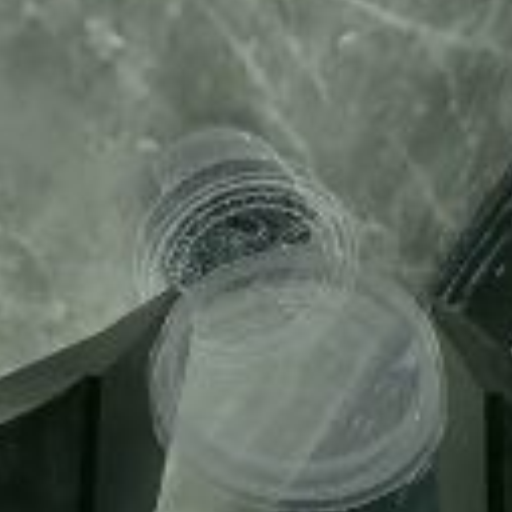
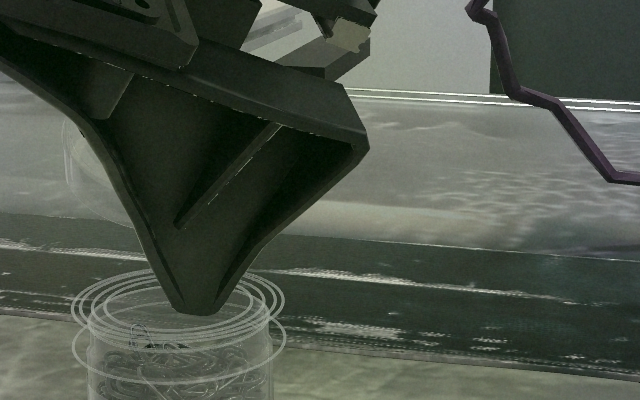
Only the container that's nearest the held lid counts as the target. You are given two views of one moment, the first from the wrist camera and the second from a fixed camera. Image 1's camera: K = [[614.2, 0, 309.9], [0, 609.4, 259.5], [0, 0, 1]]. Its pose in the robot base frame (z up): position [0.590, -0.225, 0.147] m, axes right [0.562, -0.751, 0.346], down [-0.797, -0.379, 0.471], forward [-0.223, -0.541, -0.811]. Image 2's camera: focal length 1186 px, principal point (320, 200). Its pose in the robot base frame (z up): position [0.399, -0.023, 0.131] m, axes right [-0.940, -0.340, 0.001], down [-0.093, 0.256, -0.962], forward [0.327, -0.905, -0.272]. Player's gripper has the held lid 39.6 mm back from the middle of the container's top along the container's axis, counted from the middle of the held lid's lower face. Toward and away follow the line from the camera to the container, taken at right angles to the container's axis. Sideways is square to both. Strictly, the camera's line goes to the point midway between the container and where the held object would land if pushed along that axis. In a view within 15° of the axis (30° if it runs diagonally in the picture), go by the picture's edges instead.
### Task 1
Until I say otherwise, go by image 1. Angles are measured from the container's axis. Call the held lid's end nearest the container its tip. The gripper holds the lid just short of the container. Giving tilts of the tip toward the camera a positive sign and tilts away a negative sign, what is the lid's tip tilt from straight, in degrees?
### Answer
-11°

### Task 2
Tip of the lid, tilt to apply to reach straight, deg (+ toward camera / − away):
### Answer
11°

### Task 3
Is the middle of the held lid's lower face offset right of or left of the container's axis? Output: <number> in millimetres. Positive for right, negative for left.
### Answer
-1.9

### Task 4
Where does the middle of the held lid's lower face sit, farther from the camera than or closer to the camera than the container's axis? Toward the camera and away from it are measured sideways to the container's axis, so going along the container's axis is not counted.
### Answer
closer

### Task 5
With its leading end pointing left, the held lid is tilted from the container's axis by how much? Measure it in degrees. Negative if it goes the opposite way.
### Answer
-20

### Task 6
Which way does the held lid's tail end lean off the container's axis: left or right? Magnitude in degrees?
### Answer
20° left
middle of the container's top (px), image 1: (256, 277)
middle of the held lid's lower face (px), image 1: (298, 372)
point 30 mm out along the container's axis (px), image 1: (293, 343)
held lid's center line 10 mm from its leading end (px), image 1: (295, 404)
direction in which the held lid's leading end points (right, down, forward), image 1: [0.05, -0.47, 0.88]
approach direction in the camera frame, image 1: [-0.35, -0.47, 0.81]
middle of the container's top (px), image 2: (178, 300)
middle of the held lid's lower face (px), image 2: (175, 164)
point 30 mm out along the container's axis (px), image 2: (175, 196)
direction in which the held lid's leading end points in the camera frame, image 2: [-0.08, 0.78, 0.62]
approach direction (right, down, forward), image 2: [0.00, 0.96, 0.27]
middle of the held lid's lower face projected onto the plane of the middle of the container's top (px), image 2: (180, 302)
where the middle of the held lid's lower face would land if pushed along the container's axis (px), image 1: (248, 279)
